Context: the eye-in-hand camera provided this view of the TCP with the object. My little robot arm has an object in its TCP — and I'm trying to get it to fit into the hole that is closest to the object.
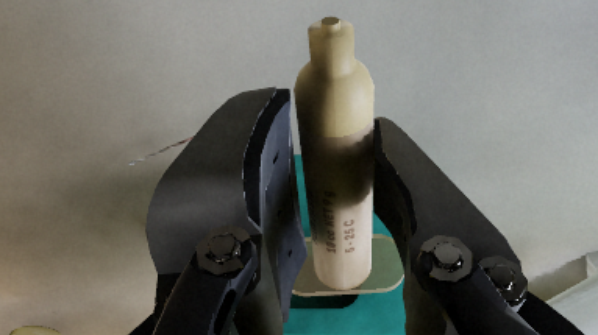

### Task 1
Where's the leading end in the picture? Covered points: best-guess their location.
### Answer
(342, 265)
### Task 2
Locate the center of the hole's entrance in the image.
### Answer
(297, 274)
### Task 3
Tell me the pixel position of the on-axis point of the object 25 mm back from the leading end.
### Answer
(340, 216)
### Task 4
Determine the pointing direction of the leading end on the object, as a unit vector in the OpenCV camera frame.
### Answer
[0.04, 0.76, 0.65]
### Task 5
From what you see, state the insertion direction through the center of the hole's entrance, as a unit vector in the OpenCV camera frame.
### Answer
[-0.08, 0.73, 0.68]
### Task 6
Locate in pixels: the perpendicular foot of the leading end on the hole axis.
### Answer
(297, 265)
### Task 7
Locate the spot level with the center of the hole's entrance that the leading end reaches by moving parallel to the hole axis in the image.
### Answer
(341, 274)
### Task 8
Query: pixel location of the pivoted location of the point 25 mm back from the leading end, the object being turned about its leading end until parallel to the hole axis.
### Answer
(351, 219)
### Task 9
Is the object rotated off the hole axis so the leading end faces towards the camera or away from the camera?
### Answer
towards
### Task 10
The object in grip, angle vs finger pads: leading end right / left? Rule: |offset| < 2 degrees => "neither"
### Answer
neither
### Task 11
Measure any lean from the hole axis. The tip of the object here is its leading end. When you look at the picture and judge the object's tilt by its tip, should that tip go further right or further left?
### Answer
The tip should go further left.
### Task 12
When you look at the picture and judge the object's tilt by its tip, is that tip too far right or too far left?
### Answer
The tip is too far right.
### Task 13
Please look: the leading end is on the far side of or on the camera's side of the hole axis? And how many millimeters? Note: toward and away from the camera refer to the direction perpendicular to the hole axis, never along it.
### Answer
far side, 1.9 mm
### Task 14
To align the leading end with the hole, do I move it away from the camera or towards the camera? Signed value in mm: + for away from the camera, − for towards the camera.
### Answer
-1.9
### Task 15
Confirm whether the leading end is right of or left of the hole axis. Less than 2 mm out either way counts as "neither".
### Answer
right
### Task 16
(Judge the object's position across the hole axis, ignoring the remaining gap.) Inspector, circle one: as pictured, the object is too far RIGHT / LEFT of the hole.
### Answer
Right
